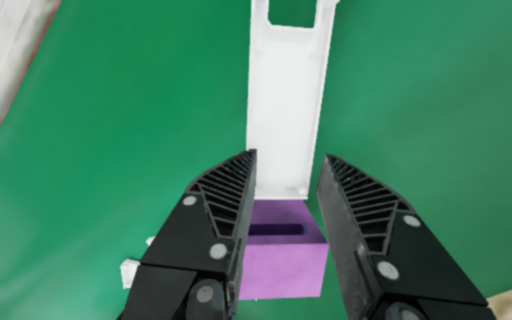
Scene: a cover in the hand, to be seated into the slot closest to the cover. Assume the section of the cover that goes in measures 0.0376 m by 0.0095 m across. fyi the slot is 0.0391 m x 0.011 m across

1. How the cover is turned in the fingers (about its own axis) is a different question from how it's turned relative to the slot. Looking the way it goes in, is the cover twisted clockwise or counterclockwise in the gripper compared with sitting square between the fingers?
It's twisted counterclockwise in the gripper.
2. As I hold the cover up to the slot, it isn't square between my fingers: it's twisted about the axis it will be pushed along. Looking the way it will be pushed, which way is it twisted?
Counterclockwise
